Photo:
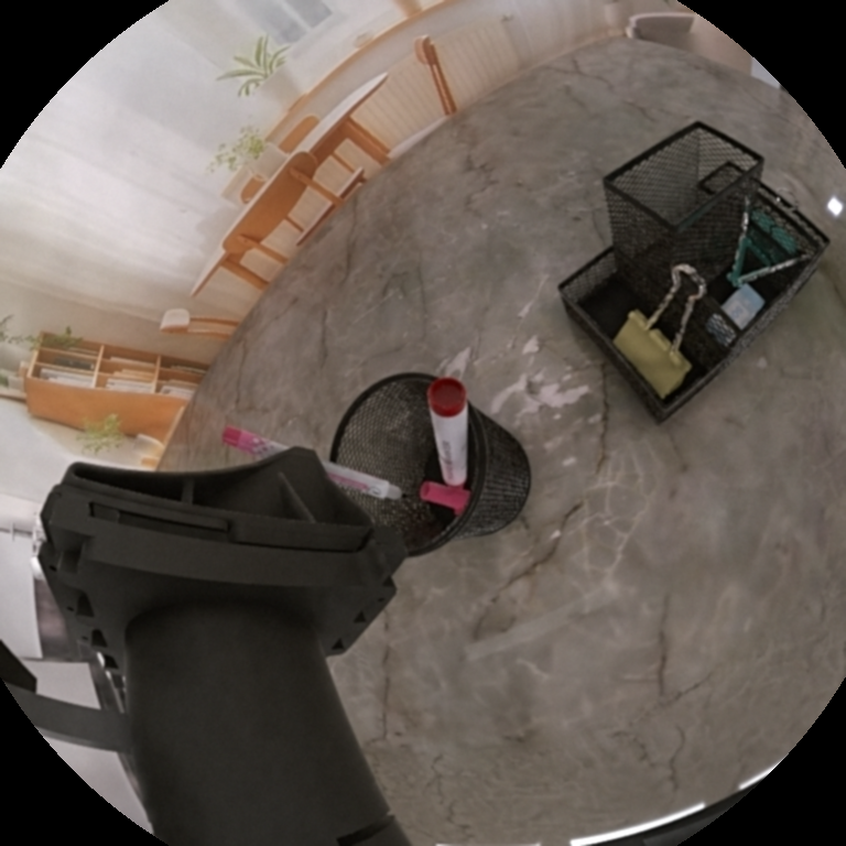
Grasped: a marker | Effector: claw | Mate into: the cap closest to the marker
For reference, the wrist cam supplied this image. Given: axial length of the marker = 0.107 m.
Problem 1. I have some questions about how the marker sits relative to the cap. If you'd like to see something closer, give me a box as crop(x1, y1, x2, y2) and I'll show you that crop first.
crop(350, 440, 470, 560)
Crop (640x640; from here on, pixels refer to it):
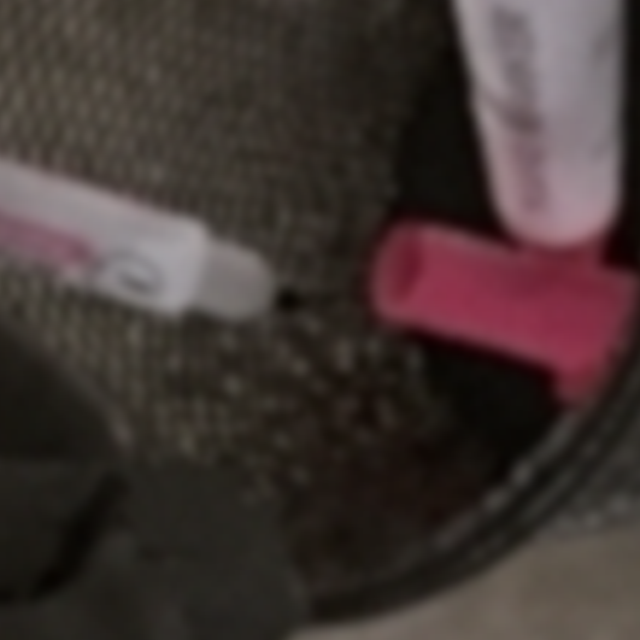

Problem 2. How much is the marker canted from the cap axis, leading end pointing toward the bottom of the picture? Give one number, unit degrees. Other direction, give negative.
1.2

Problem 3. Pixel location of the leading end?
(309, 305)

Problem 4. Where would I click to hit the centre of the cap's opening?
(399, 268)

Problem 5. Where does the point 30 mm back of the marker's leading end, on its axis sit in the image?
(56, 227)

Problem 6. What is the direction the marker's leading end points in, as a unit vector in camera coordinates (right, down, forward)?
[0.84, 0.35, 0.41]

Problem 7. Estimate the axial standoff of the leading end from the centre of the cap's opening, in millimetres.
9.4 mm

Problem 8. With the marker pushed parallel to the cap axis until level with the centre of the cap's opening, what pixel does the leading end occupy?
(382, 325)

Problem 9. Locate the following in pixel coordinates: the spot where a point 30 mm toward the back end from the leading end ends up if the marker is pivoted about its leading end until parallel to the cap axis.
(56, 234)

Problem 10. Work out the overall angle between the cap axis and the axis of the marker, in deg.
2.0°
